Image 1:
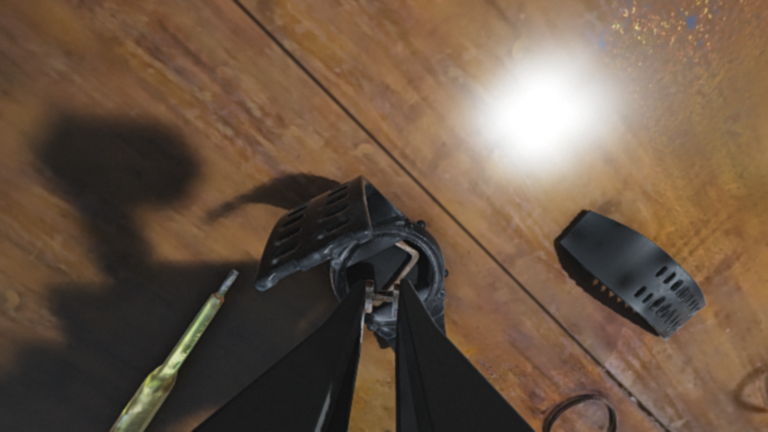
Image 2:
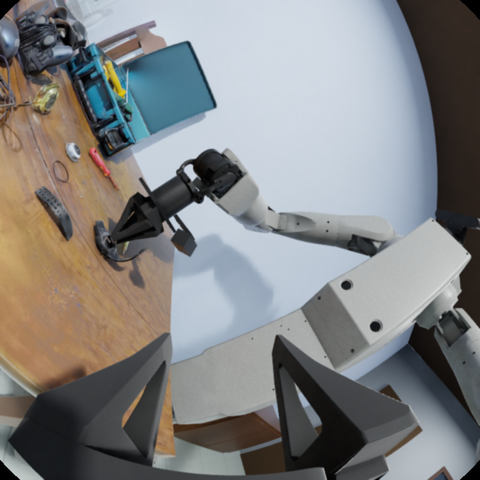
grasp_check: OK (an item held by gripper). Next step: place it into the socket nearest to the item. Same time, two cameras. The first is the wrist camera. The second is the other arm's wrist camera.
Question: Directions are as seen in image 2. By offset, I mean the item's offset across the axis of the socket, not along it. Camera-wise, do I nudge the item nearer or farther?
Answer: nearer
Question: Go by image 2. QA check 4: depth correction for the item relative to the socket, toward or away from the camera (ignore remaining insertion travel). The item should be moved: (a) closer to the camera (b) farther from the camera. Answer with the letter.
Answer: a
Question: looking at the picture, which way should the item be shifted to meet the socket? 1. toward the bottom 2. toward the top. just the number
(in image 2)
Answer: 1
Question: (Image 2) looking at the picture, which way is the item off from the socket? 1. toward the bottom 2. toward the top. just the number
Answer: 2
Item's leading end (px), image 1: [383, 295]
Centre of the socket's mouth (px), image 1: [389, 279]
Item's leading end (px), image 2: [112, 239]
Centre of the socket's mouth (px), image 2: [108, 241]
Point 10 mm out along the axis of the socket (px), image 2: [113, 239]
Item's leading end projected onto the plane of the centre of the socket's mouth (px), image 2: [109, 240]
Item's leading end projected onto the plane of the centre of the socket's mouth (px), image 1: [382, 286]
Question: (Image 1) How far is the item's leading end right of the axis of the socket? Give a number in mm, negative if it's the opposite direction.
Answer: -3.4
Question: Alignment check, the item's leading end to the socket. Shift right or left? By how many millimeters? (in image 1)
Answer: Right, 3.4 mm
